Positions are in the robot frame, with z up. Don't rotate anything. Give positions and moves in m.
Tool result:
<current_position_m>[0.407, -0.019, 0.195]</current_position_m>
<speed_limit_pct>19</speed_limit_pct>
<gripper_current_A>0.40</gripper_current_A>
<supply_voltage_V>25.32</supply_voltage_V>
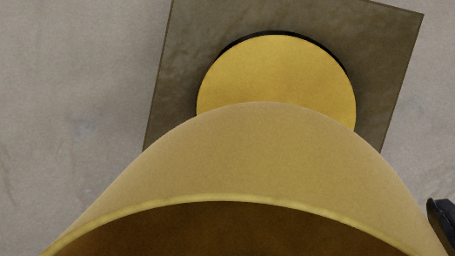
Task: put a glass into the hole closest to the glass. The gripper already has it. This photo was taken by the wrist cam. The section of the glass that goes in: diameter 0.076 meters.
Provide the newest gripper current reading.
0.40 A
